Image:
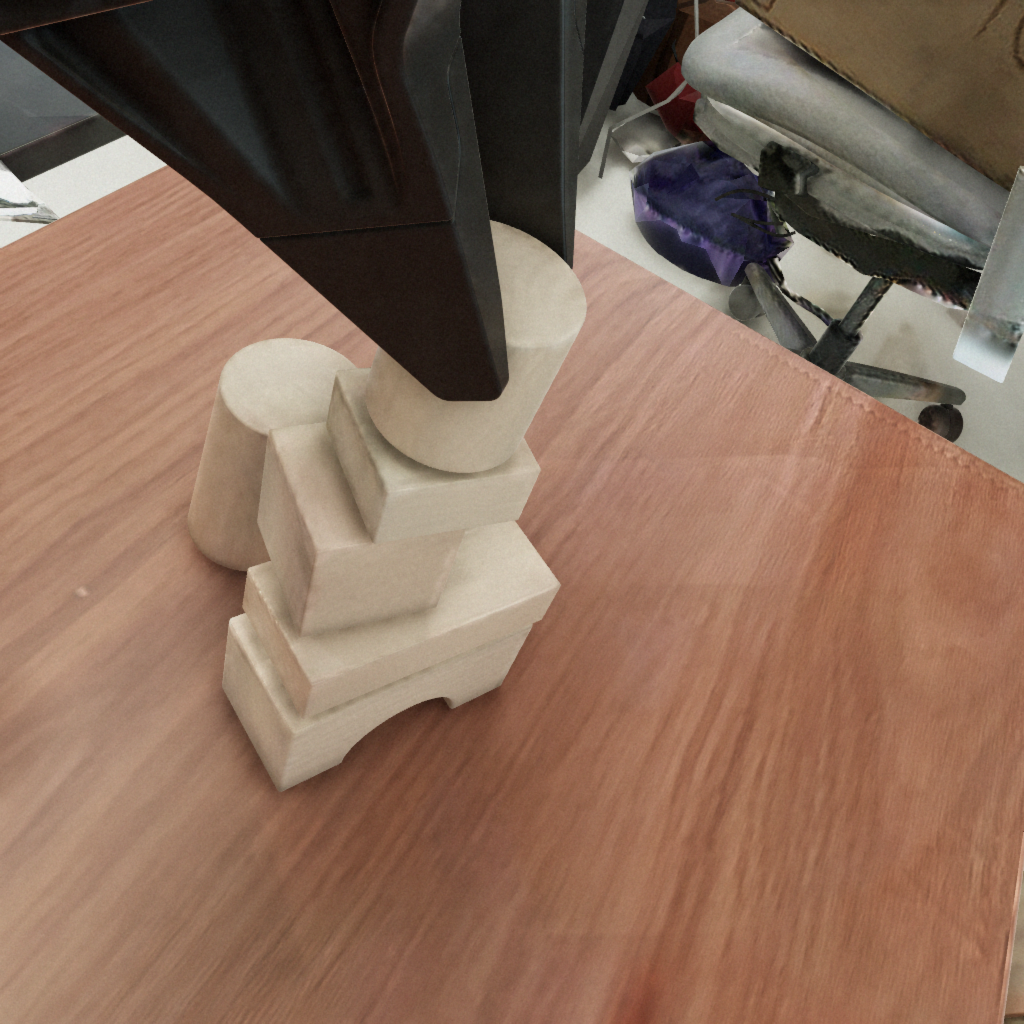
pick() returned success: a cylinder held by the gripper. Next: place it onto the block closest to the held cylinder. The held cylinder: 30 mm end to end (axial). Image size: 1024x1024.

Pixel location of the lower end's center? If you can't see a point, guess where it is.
(445,409)
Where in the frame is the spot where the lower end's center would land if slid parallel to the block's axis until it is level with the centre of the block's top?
(442,418)
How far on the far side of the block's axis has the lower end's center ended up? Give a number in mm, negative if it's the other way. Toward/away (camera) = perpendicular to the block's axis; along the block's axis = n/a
0.3
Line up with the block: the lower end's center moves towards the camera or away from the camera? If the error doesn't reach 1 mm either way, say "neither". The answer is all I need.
neither
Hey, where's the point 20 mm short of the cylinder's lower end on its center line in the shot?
(480,327)
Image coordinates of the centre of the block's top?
(438,418)
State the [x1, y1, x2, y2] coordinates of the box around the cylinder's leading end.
[364, 349, 521, 474]
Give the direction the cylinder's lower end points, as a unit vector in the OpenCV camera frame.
[-0.34, 0.58, 0.74]
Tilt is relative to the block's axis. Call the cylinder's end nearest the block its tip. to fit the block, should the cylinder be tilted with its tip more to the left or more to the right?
right
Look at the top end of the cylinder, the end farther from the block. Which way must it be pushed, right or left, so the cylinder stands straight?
Left
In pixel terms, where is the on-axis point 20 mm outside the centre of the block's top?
(465,333)
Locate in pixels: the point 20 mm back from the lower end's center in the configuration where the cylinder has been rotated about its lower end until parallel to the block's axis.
(472,322)
